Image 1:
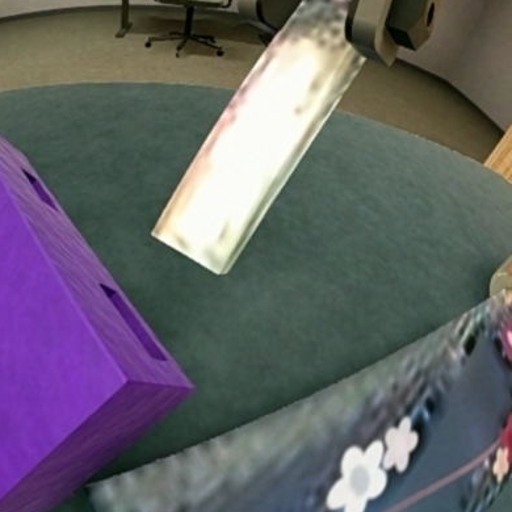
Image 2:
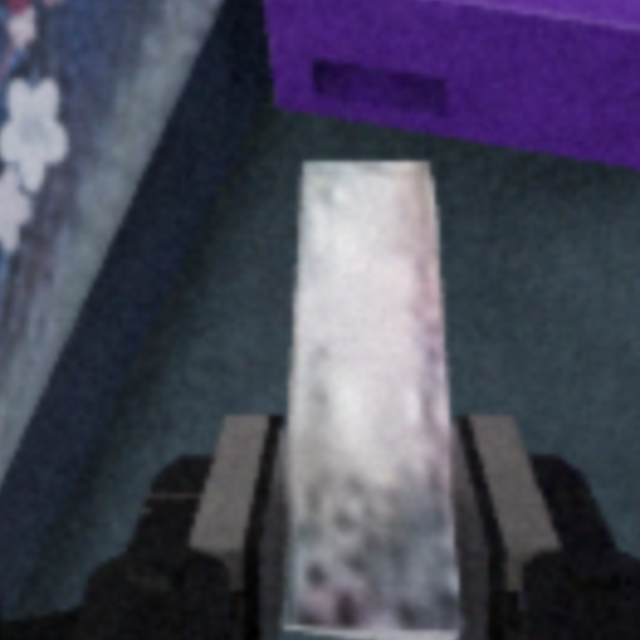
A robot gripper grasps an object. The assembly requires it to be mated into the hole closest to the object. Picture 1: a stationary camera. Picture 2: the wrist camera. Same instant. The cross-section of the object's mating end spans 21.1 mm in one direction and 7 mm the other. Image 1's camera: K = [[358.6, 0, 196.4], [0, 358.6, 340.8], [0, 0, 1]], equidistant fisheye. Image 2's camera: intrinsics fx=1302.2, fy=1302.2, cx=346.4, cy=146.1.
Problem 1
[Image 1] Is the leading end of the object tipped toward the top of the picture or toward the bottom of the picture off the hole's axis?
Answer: Down
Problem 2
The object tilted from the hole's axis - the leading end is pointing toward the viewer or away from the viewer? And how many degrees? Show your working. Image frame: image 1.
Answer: If it were straight, the object would be seen about 90° from end-on
It's seen about 86° from end-on
Its rear end leans 90 - 86 = 4° toward the viewer, so its leading end points away from the viewer
Answer: Away, 4°
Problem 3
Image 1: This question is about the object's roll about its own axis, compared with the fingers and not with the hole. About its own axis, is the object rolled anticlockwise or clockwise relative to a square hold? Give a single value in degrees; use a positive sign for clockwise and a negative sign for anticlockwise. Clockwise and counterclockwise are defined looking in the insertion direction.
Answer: -1
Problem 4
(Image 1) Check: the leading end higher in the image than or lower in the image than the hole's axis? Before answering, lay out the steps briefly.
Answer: Leading end at (188, 256), hole at (132, 321)
Gap along the axis ≈ 19.0 mm
Pushed straight in, it lands at (126, 313)
Its miss has a component of 9.3 px toward the top of the picture
Scale that way ≈ 4.4 px/mm
Offset = 9.3 / 4.4 = 2.1 mm
Answer: Higher
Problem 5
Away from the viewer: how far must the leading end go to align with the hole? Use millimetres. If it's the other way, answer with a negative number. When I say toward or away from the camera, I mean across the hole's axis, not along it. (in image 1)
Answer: -1.2
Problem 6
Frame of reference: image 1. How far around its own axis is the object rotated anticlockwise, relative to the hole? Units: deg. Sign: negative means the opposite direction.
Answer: +1
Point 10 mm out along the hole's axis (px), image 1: (164, 290)
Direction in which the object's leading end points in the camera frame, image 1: [-0.50, 0.83, 0.25]
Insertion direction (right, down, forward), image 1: [-0.74, 0.66, 0.13]
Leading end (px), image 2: (367, 178)
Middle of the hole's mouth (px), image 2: (379, 87)
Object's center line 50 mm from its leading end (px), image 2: (367, 429)
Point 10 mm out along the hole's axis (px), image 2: (366, 132)
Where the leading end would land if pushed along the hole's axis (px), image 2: (393, 90)
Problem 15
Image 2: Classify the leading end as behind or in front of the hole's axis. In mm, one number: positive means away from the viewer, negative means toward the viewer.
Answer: -0.5
